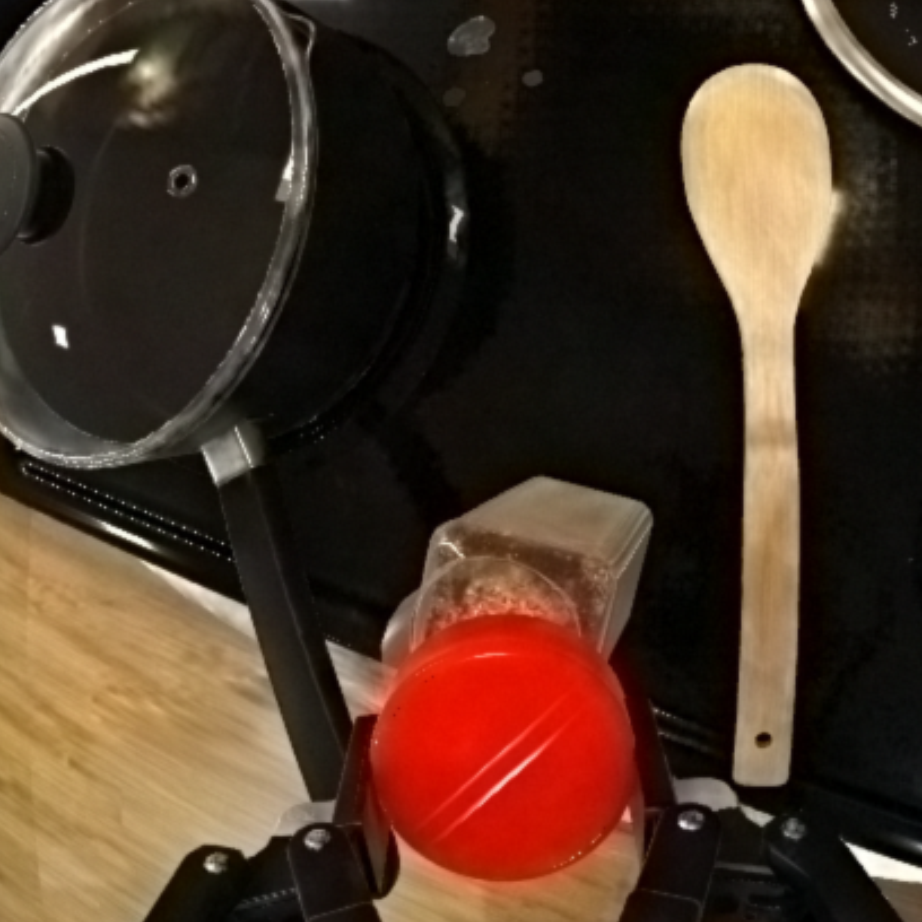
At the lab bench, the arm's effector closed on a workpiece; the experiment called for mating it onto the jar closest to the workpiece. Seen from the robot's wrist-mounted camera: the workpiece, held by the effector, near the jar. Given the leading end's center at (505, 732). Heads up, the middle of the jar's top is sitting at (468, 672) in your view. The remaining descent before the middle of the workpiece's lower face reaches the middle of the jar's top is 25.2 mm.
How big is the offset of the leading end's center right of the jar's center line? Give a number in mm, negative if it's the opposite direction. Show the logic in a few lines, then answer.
Leading end at (505, 732), jar at (468, 672)
Gap along the axis ≈ 25.2 mm
Pushed straight on, it lands at (534, 691)
Its miss has a component of 66.3 px right
Scale that way ≈ 3.69 px/mm
Offset = 66.3 / 3.69 = 18.0 mm
Answer: 18.0
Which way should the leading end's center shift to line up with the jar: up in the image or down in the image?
Up
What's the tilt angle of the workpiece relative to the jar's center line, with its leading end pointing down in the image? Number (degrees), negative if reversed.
3
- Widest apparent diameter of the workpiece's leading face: 246 px
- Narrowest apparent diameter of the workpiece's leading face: 225 px
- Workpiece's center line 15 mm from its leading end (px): (503, 759)
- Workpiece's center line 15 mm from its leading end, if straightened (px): (484, 761)
